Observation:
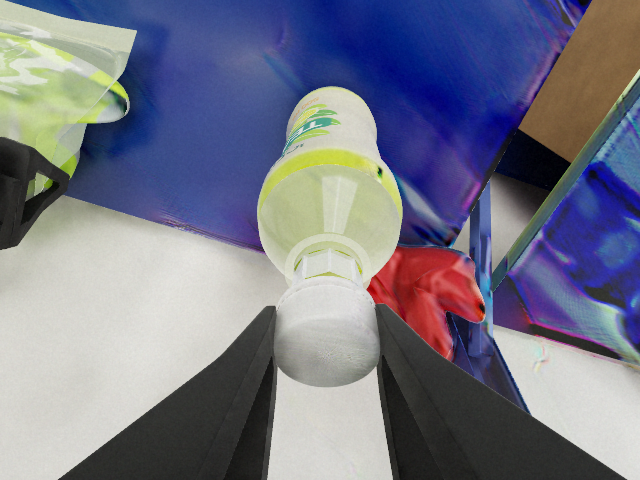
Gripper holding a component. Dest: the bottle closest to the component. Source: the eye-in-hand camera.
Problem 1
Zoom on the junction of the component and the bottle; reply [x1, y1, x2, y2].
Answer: [250, 230, 420, 400]
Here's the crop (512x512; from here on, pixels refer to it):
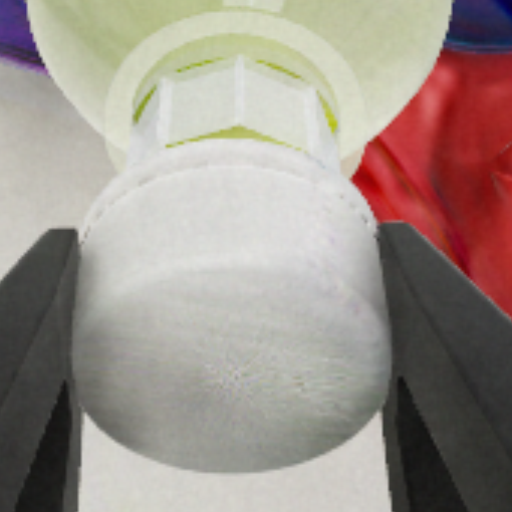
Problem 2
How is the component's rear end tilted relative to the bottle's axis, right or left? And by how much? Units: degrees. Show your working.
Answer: Leading end at (229, 254)
10 mm back along its center line: (230, 329)
If it were straight, that would be at (229, 326)
The difference has a component of 1.0 px right
At about 10.43 px/mm, that's 1.0 / 10.43 = 0.1 mm
Its rear end leans asin(0.1 / 10) = 1° that way, so its leading end points left
=> right, 1 degree
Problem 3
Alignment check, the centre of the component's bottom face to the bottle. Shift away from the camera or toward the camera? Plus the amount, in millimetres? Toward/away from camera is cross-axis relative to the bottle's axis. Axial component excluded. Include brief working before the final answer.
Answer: Leading end at (229, 254), bottle at (234, 204)
Gap along the axis ≈ 9.8 mm
Pushed straight on, it lands at (230, 194)
Its miss has a component of 10.7 px toward the camera
Scale that way ≈ 7.06 px/mm
Offset = 10.7 / 7.06 = 1.5 mm
=> away, 1.5 mm
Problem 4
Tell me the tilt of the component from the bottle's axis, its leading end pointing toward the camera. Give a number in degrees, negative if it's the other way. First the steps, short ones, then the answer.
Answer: If it were straight, the component would be seen about 42° from end-on
It's seen about 45° from end-on
Its rear end leans 45 - 42 = 3° away from the camera, so its leading end points toward the camera
=> 3
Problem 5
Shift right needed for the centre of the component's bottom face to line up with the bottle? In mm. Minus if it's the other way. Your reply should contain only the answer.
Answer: 0.5
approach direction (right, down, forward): [0.02, -0.52, 0.86]
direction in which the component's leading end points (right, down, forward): [0.01, -0.56, 0.83]
